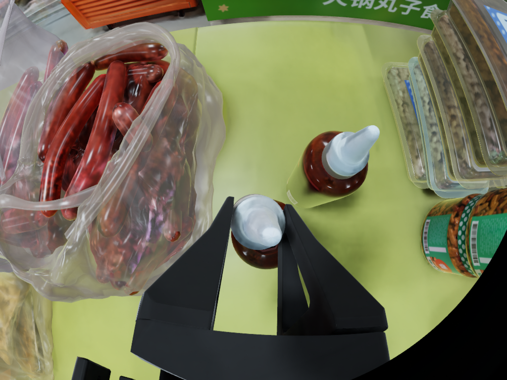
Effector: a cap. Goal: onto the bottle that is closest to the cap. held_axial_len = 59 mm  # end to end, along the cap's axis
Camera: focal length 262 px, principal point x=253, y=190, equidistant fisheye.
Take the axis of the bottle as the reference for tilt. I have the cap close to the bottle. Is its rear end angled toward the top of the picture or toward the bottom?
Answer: Bottom
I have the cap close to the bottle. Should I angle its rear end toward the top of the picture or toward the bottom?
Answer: Top
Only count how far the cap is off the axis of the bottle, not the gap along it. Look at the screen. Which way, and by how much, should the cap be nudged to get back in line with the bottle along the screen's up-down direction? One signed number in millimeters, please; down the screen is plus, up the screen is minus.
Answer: +9.3 mm
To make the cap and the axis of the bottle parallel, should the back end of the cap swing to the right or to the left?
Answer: left
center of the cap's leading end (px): x=254, y=218
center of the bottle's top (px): x=265, y=235
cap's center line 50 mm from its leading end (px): x=268, y=233
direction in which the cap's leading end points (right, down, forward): [-0.10, 0.00, 0.99]
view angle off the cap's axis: 9°
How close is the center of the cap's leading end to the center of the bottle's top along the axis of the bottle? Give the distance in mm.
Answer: Can't tell exactly from nearly end-on: roughly 2 to 18 mm. A side view would help.
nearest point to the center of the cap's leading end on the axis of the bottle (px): x=265, y=235
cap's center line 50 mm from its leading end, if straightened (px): x=246, y=213
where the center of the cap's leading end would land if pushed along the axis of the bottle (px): x=255, y=219
